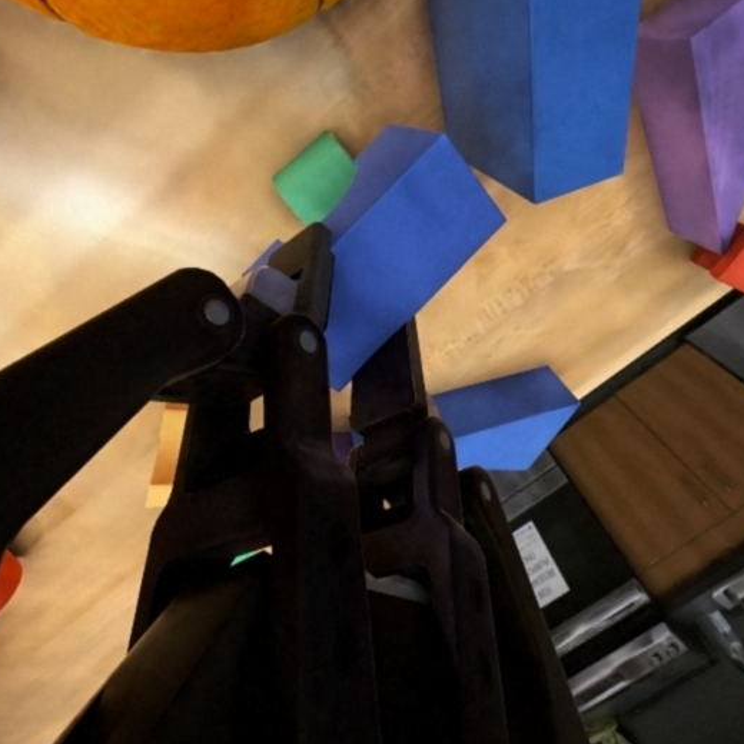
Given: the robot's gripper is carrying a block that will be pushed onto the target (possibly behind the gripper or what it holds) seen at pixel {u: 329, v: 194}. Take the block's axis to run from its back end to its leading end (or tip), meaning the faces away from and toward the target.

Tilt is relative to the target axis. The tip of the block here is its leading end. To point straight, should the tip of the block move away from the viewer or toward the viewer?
toward
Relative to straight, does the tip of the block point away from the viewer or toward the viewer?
away
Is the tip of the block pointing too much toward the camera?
No
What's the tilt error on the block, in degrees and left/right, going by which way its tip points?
8° left
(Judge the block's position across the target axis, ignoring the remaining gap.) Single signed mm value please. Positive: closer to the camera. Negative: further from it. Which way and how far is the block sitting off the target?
-1.5
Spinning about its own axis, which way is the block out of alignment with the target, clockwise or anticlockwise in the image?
It's out anticlockwise.
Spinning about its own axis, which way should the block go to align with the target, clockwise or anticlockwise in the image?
It should go clockwise.
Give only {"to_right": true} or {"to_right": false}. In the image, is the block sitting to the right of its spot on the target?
{"to_right": true}
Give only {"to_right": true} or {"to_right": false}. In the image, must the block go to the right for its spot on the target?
{"to_right": false}
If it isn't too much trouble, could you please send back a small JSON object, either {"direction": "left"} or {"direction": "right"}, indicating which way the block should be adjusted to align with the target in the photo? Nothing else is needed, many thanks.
{"direction": "left"}
